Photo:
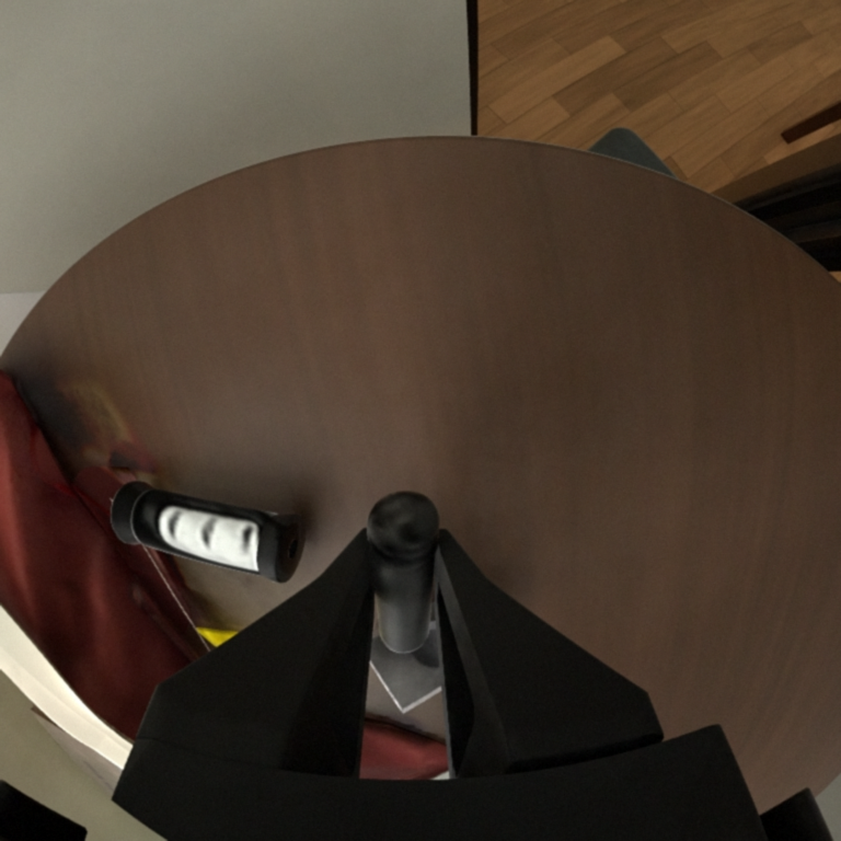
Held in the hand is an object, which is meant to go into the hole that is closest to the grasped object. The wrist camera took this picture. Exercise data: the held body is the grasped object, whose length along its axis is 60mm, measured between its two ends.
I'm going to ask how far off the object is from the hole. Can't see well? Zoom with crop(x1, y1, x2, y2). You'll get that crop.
crop(290, 500, 470, 680)
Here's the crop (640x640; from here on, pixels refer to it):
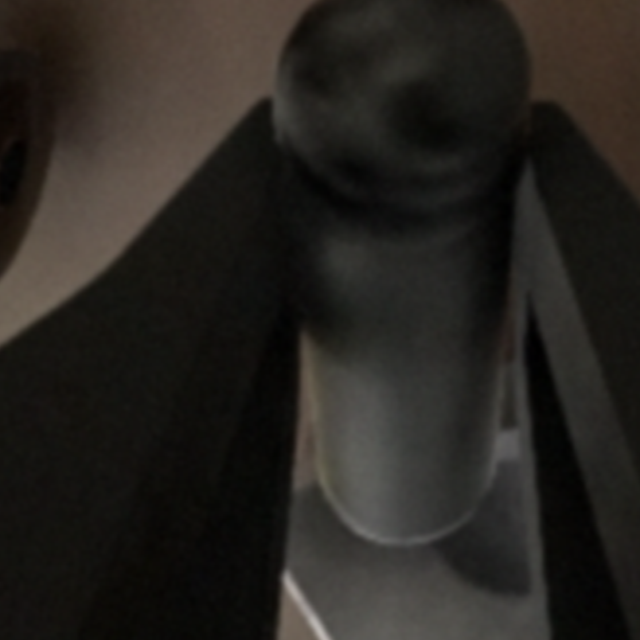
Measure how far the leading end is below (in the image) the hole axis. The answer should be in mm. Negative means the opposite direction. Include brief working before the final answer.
Leading end at (405, 485), hole at (519, 511)
Gap along the axis ≈ 3.4 mm
Pushed straight in, it lands at (406, 493)
Its miss has a component of 17.5 px up in the image
Scale that way ≈ 9.78 px/mm
Offset = 17.5 / 9.78 = 1.8 mm
Final answer: -1.8
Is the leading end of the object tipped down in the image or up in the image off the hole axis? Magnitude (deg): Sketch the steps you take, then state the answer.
Leading end at (405, 485)
50 mm back along its center line: (396, 136)
If it were straight, that would be at (389, 300)
The difference has a component of 174.7 px up in the image
At about 13.46 px/mm, that's 174.7 / 13.46 = 13.0 mm
Its back end leans asin(13.0 / 50) = 15° that way, so its leading end points down in the image
Final answer: 15 deg down
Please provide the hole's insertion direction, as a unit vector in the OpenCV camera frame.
[-0.01, 0.69, 0.73]
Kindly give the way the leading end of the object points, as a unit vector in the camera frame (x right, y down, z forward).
[-0.02, 0.85, 0.52]
